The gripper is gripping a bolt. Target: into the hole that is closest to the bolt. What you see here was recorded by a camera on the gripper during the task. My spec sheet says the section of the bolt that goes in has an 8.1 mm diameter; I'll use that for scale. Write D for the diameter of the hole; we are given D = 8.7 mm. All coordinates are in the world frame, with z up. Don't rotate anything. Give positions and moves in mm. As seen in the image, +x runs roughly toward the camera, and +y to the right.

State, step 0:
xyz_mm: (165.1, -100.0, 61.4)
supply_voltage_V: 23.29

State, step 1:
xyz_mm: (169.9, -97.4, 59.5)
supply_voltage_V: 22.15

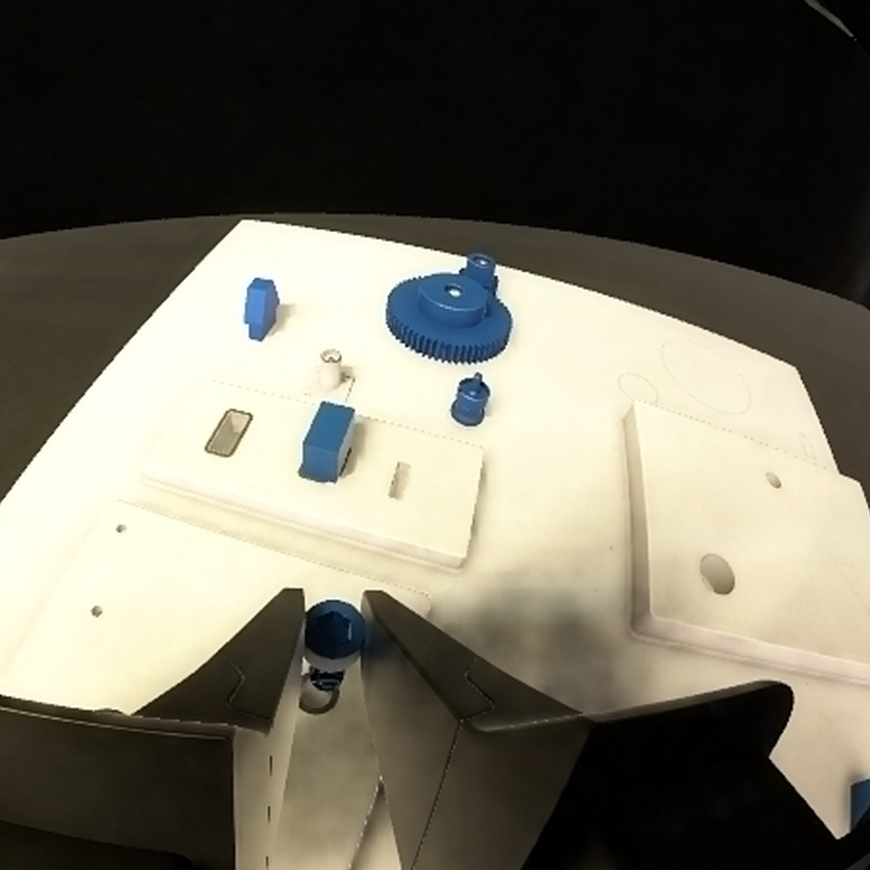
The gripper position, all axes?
(169.9, -97.4, 59.5)
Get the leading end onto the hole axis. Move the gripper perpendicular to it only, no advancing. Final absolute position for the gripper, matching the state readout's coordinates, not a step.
(168.2, -99.3, 59.5)
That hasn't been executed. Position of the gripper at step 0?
(165.1, -100.0, 61.4)
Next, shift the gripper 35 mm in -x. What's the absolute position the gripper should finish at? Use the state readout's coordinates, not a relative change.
(134.9, -97.4, 59.5)
